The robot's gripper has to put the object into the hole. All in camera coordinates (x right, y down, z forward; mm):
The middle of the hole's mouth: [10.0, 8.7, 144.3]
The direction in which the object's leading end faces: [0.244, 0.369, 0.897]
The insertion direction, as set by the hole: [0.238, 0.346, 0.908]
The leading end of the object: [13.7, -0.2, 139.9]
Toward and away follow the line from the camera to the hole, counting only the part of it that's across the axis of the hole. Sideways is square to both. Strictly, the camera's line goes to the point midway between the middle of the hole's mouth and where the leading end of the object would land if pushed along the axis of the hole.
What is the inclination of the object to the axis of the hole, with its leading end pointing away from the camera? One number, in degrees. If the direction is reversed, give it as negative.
-1.5
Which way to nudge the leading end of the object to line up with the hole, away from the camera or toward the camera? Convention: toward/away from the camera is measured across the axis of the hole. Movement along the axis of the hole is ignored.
toward
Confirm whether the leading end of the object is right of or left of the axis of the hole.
right
